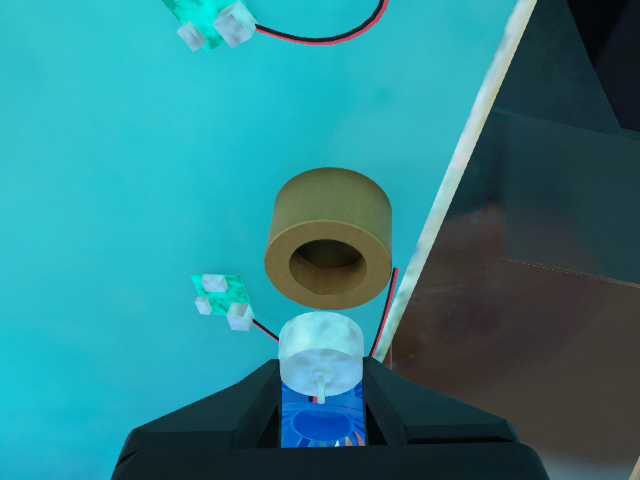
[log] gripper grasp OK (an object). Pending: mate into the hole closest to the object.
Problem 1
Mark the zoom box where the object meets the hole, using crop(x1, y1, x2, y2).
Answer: crop(200, 190, 450, 440)
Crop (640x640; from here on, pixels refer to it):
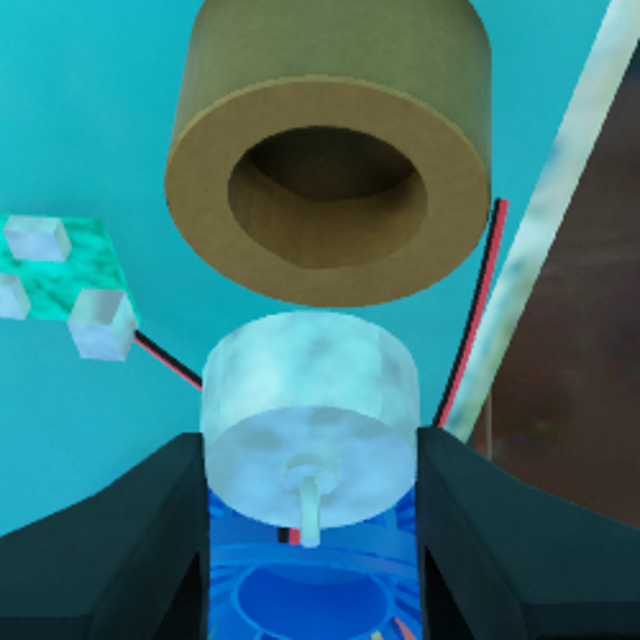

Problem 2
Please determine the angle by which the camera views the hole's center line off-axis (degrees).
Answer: 46

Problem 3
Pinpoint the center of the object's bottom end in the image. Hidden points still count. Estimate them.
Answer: x=310, y=379

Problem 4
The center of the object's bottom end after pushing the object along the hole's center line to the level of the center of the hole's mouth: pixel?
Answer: x=327, y=203

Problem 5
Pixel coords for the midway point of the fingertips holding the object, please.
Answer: x=311, y=483

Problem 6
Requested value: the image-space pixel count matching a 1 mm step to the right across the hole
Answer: 8.2

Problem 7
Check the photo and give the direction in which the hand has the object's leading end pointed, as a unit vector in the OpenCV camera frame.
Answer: [0.00, -0.70, 0.72]

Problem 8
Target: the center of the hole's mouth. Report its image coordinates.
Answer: x=326, y=201
